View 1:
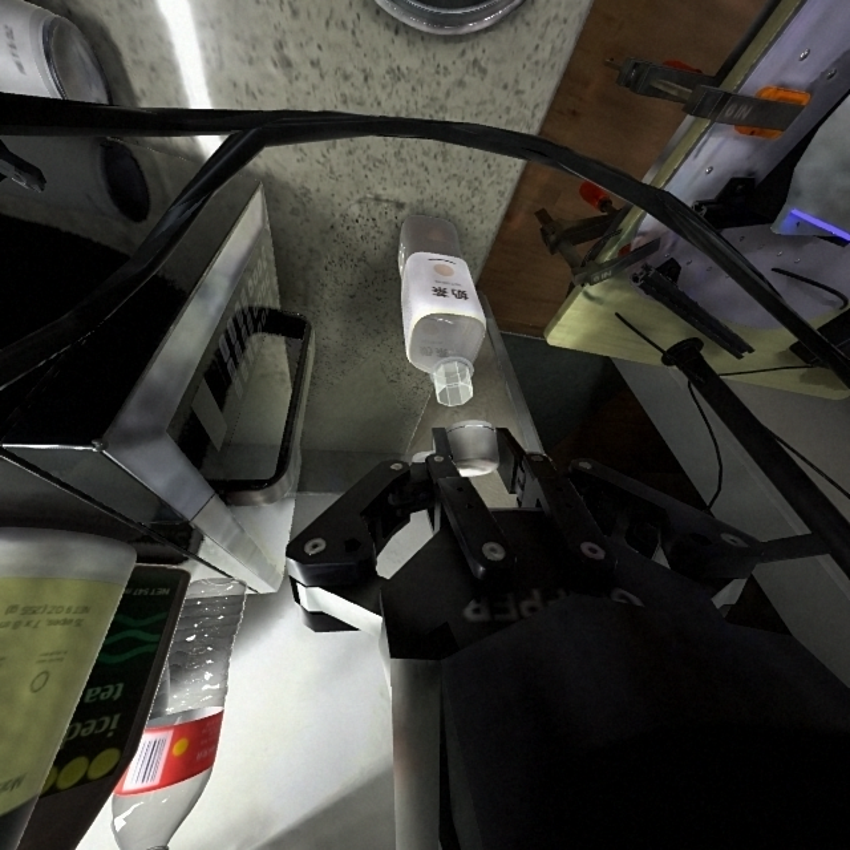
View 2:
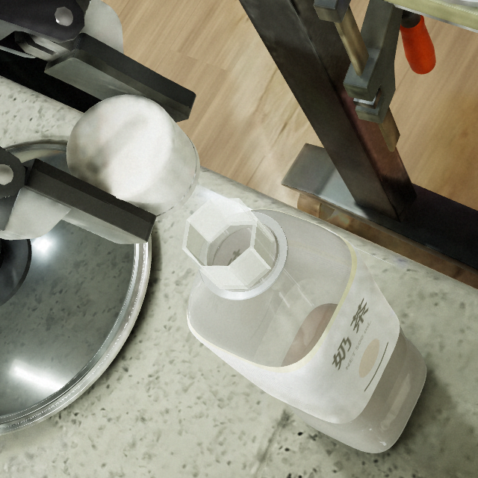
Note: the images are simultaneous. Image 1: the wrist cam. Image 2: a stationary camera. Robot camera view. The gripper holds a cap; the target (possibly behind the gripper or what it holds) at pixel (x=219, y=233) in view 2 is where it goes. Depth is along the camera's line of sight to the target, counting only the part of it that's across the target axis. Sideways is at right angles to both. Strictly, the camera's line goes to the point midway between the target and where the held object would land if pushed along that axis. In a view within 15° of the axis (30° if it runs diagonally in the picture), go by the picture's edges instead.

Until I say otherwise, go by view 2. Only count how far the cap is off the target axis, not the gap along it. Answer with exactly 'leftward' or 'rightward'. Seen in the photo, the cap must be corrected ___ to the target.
rightward
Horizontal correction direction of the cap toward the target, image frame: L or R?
R
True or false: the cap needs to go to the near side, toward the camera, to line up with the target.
True
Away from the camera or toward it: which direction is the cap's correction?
Toward the camera.
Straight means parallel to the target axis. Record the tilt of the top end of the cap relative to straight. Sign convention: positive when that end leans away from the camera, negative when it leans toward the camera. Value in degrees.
-9°
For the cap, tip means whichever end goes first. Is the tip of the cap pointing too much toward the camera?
No
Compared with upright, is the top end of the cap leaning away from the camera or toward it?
toward
